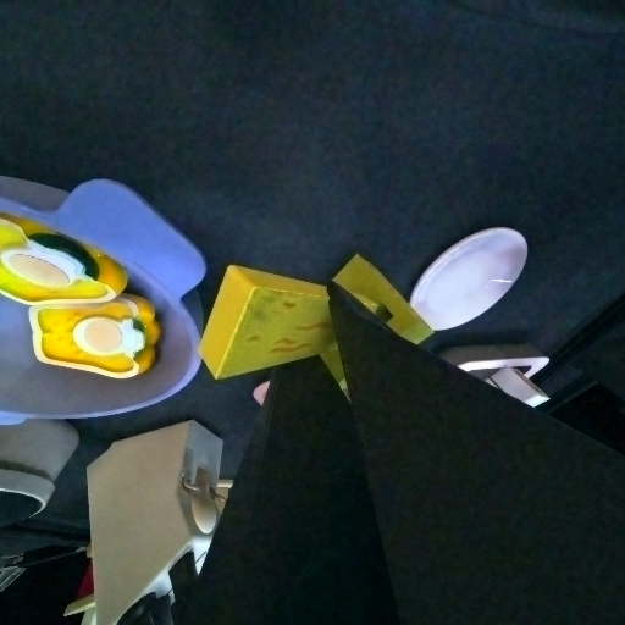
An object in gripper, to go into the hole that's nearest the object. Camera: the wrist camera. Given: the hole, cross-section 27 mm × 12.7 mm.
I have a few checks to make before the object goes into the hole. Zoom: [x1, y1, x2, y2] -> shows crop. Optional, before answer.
[140, 180, 430, 470]
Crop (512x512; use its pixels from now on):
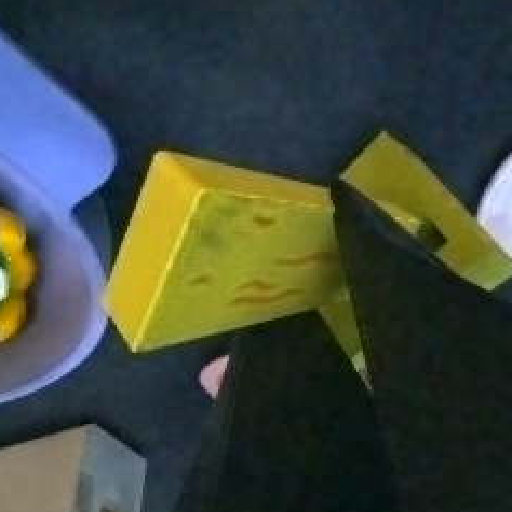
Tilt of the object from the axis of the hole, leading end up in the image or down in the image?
Up
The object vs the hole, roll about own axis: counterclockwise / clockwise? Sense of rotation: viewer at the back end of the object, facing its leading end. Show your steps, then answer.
Across its leading end, its midline runs from [363, 282] to [407, 212]
Matched to the hole, that would run from [356, 275] to [416, 219]
So it's rolled about 15° counterclockwise
Final answer: Counterclockwise
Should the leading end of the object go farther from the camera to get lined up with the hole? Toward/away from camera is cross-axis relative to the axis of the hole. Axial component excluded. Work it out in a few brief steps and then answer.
Leading end at [384, 248], hole at [400, 255]
Gap along the axis ≈ 5.0 mm
Pushed straight in, it lands at [393, 252]
Its miss has a component of 7.2 px farther from the camera
Scale that way ≈ 2.89 px/mm
Offset = 7.2 / 2.89 = 2.5 mm
Final answer: No
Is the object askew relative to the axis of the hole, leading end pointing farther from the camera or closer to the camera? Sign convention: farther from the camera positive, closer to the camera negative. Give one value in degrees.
13
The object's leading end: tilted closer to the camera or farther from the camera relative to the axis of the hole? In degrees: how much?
Farther, 13°
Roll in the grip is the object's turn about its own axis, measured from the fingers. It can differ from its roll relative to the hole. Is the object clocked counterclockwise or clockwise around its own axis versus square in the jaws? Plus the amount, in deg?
Counterclockwise, 15°
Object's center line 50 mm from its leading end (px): [274, 251]
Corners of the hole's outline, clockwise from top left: [358, 267], [422, 210], [448, 241], [377, 299]
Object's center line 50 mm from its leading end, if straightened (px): [254, 190]
